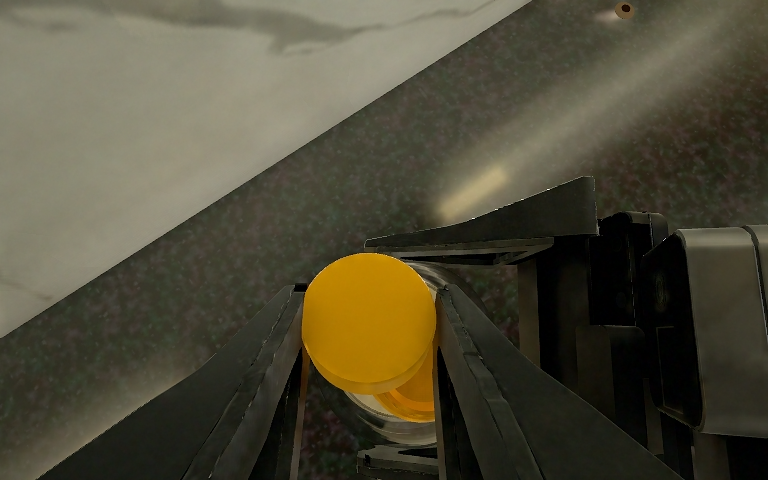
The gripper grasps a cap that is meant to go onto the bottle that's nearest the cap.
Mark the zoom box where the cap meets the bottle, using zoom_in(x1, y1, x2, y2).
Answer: zoom_in(110, 60, 530, 480)
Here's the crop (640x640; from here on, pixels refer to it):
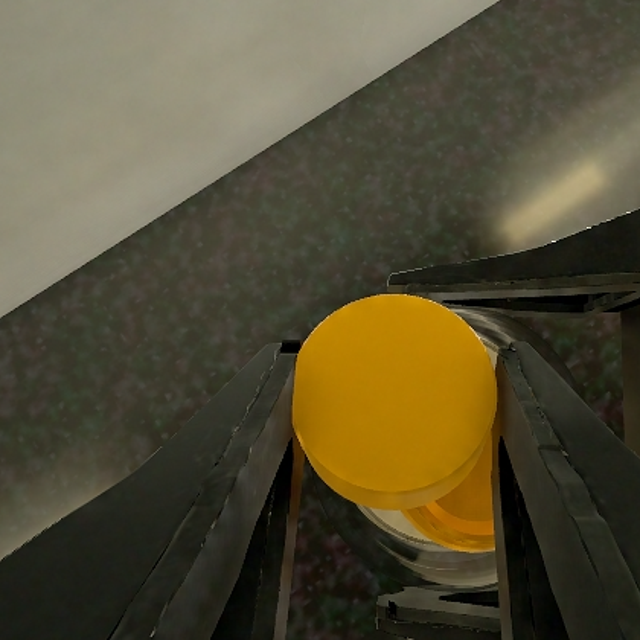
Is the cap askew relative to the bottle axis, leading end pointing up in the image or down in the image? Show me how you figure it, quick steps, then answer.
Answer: Leading end at (394, 410)
10 mm back along its center line: (393, 391)
If it were straight, that would be at (392, 410)
The difference has a component of 18.5 px up in the image
At about 7.33 px/mm, that's 18.5 / 7.33 = 2.5 mm
Its back end leans asin(2.5 / 10) = 14° that way, so its leading end points down in the image
=> down
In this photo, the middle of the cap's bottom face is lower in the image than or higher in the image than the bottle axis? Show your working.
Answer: Leading end at (394, 410), bottle at (481, 462)
Gap along the axis ≈ 5.4 mm
Pushed straight on, it lands at (394, 411)
Its miss has a component of 51.2 px up in the image
Scale that way ≈ 6.45 px/mm
Offset = 51.2 / 6.45 = 7.9 mm
=> higher
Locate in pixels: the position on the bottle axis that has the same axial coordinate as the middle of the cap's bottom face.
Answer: (485, 464)
